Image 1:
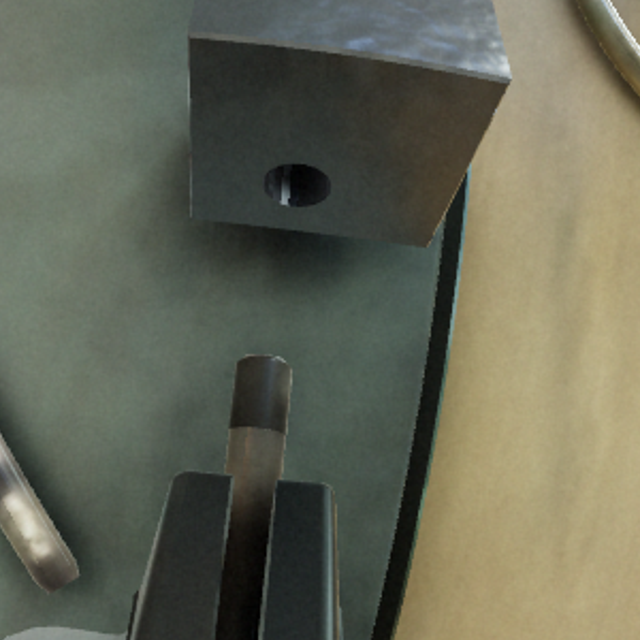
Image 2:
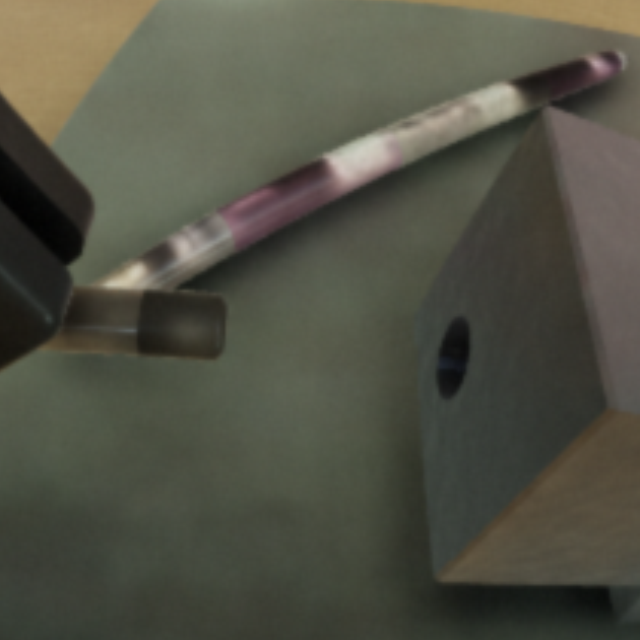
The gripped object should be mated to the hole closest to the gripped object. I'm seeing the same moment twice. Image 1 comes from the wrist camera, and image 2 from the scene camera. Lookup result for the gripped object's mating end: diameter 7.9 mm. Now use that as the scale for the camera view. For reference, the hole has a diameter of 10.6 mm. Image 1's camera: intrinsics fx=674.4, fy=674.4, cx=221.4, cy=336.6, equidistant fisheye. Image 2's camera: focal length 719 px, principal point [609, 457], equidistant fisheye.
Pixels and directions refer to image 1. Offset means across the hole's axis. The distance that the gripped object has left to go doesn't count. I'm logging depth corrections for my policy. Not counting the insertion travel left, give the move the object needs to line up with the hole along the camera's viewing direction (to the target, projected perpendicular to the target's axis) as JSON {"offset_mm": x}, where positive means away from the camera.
{"offset_mm": -4.2}
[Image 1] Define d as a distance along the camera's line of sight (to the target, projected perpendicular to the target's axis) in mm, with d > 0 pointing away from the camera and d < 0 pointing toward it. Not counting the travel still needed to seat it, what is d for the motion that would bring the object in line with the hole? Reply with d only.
-4.2
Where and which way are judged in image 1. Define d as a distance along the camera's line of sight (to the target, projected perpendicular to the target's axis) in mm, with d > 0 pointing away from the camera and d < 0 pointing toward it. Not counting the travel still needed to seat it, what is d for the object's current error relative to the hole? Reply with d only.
4.2
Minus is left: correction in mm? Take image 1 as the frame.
2.6 mm
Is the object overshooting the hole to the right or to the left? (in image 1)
left
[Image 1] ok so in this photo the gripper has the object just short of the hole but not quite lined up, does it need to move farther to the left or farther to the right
farther to the right
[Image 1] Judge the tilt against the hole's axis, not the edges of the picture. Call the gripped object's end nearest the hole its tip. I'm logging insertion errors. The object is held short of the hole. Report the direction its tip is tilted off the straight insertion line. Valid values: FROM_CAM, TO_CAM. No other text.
TO_CAM
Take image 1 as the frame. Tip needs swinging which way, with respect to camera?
Away from the camera.
